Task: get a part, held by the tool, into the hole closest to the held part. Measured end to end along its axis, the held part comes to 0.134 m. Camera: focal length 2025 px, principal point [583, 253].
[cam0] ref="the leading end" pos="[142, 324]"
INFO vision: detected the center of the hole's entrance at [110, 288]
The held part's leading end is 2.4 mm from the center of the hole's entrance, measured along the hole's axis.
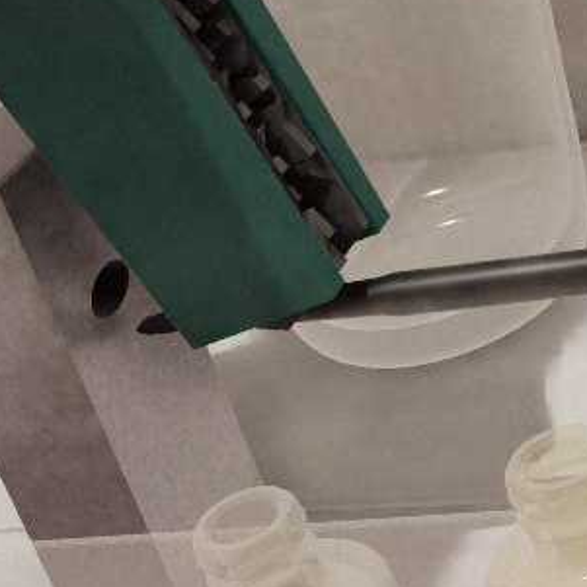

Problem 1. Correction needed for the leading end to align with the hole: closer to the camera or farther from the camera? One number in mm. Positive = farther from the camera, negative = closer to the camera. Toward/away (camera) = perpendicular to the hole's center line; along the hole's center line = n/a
-3.3

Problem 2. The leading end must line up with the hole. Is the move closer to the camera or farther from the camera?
closer

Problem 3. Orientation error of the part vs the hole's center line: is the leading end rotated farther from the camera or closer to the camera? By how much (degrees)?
farther, 0.6 deg

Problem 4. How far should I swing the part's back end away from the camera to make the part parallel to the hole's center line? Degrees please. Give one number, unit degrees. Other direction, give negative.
0.6

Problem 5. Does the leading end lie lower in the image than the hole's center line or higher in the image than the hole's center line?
lower

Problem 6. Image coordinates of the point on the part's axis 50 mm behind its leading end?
[465, 286]

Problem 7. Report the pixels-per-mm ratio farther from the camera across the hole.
4.4

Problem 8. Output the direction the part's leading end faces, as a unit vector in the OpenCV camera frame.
[-0.91, 0.11, 0.39]

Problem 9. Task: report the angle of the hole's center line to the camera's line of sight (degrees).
54.4 deg

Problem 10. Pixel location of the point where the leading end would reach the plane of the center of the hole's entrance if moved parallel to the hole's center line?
[128, 325]

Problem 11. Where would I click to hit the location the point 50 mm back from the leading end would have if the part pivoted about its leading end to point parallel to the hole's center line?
[468, 292]
